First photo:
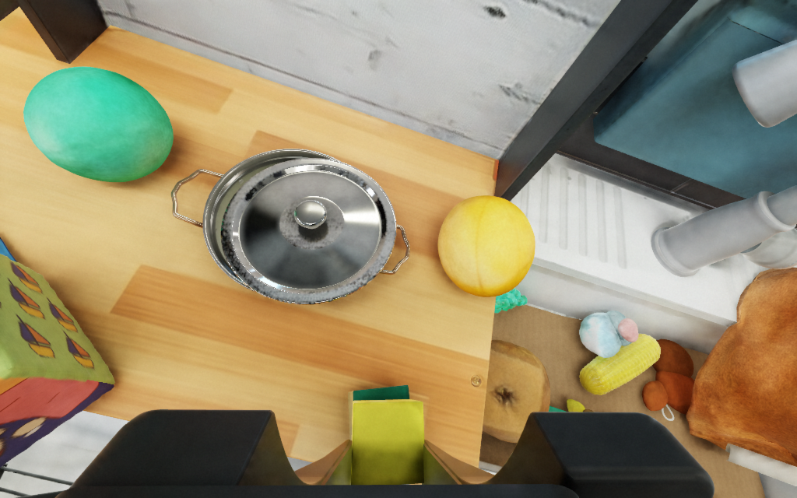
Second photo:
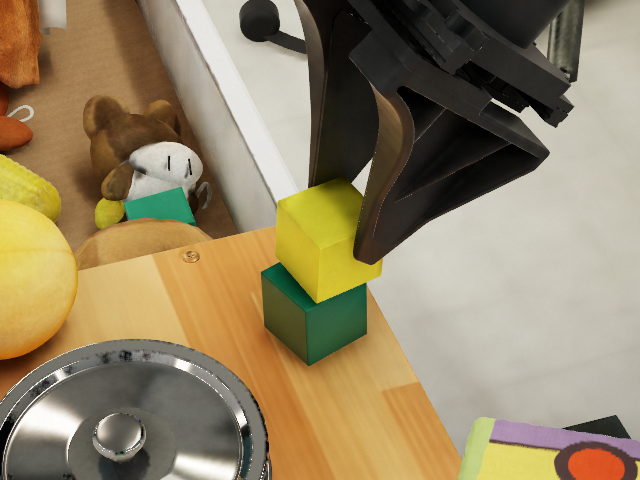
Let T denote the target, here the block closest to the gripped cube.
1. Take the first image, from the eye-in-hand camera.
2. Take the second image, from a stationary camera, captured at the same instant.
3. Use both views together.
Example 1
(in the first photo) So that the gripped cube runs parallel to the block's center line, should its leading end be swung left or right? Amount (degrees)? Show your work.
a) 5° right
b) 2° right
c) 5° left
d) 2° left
Leading end at [382, 433]
20 mm back along its center line: [386, 439]
If it were straight, that would be at [390, 437]
The difference has a component of 3.9 px left
At about 2.29 px/mm, that's 3.9 / 2.29 = 1.7 mm
Its back end leans asin(1.7 / 20) = 5° that way, so its leading end points right
Answer: c
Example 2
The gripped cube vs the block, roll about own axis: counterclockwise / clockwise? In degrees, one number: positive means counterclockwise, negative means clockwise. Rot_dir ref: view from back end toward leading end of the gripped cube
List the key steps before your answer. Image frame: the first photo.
Across its leading end, its midline runs from [351, 434] to [412, 432]
Matched to the block, that would run from [351, 436] to [412, 429]
So it's rolled about 4° clockwise
Answer: -4
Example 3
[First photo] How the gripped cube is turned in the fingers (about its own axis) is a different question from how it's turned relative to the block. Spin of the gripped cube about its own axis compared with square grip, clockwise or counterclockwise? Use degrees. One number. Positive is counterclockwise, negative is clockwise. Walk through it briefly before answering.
Across its leading end, its midline runs from [351, 434] to [412, 432]
Square in the fingers, that would run from [351, 433] to [412, 433]
So it's rolled about 1° counterclockwise
Answer: 1
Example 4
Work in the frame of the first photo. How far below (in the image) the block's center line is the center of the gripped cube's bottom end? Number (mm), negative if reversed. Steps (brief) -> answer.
Leading end at [382, 433], block at [383, 419]
Gap along the axis ≈ 2.0 mm
Pushed straight on, it lands at [381, 433]
Its miss has a component of 13.9 px toward the bottom of the picture
Scale that way ≈ 2.29 px/mm
Offset = 13.9 / 2.29 = 6.1 mm
Answer: 6.1
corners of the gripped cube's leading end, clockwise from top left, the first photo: [352, 400], [411, 399], [413, 467], [350, 470]
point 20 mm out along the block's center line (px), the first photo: [391, 421]
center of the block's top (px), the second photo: [313, 274]
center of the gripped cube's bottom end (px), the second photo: [328, 266]
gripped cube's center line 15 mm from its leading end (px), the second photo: [330, 237]
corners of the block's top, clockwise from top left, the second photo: [259, 270], [321, 239], [367, 278], [305, 312]
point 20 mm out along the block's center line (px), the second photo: [311, 234]
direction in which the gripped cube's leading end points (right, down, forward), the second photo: [-0.05, 0.72, 0.69]
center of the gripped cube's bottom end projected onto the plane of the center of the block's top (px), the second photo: [328, 270]
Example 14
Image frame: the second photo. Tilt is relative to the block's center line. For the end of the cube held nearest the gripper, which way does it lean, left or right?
right
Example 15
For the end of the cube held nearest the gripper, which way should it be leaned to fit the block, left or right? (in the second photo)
left
